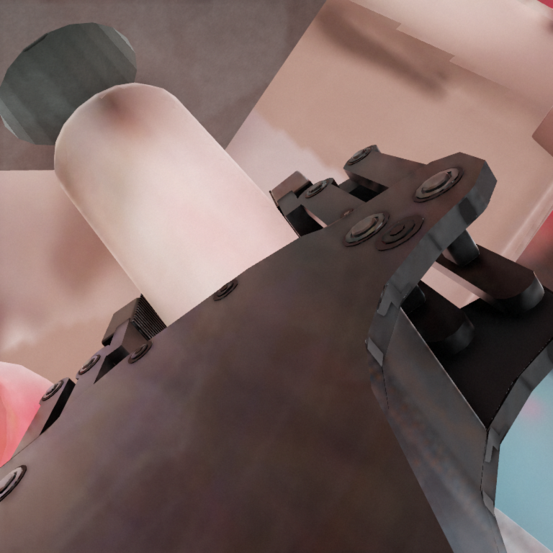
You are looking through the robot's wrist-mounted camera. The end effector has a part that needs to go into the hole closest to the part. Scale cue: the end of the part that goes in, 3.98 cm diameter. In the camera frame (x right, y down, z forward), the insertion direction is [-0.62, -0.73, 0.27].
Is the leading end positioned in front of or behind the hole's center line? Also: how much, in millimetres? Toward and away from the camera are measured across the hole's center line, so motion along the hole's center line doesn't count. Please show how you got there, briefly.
Leading end at (115, 137), hole at (72, 88)
Gap along the axis ≈ 15.9 mm
Pushed straight in, it lands at (84, 99)
Its miss has a component of 15.8 px away from the viewer
Scale that way ≈ 2.54 px/mm
Offset = 15.8 / 2.54 = 6.2 mm
Answer: 6.2 mm behind

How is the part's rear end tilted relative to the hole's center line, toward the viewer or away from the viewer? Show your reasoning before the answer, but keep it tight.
Leading end at (115, 137)
50 mm back along its center line: (223, 266)
If it were straight, that would be at (223, 270)
The difference has a component of 2.7 px toward the viewer
At about 1.34 px/mm, that's 2.7 / 1.34 = 2.0 mm
Its rear end leans asin(2.0 / 50) = 2° that way, so its leading end points away from the viewer
Answer: toward

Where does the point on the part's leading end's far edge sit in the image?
(139, 167)

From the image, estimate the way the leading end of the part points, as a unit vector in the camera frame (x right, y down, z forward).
[-0.62, -0.72, 0.31]

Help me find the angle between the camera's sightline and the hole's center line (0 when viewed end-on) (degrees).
49

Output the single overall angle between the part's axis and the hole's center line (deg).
2
